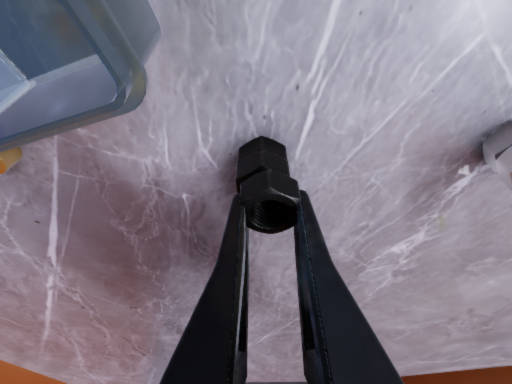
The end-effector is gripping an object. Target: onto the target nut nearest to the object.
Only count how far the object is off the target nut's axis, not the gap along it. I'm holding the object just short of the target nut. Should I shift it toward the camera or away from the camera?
I should shift it away from the camera.
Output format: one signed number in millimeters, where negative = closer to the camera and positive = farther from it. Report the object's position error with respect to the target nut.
-2.1
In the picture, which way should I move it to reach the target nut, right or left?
left
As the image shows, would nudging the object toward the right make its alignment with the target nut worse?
Yes
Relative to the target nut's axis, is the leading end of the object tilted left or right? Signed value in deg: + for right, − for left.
0.2
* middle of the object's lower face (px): (269, 192)
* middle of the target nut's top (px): (263, 190)
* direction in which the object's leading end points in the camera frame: [0.00, -0.68, 0.74]
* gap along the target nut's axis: 3.6 mm
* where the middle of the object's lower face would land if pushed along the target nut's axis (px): (269, 187)
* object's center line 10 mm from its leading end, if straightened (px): (270, 209)
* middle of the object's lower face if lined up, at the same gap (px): (263, 196)
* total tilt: 1.0°
